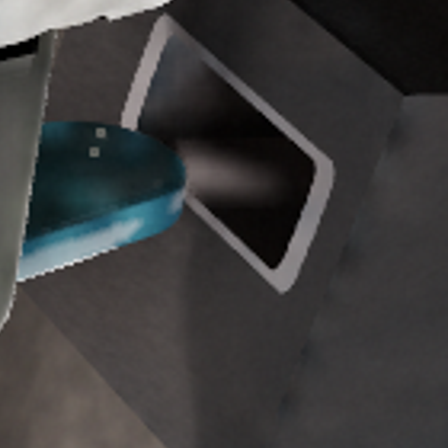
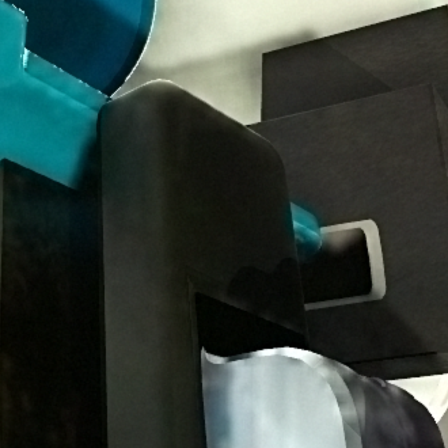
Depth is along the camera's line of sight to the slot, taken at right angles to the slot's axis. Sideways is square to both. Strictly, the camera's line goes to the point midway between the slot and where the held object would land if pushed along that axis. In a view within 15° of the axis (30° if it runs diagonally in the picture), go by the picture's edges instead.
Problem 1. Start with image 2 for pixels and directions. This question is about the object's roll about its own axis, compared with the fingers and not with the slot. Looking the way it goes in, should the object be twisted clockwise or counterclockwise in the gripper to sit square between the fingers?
It should be twisted clockwise in the gripper.

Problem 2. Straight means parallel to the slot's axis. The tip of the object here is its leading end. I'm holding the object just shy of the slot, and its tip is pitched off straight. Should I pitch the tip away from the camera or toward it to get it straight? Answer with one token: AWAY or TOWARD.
AWAY

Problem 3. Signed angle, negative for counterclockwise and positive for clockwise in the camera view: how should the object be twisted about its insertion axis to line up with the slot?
7.3°

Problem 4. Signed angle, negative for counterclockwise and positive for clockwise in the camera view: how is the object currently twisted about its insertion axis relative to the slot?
-7.3°

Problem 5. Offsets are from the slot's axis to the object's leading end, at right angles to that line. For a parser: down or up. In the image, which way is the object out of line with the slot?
up
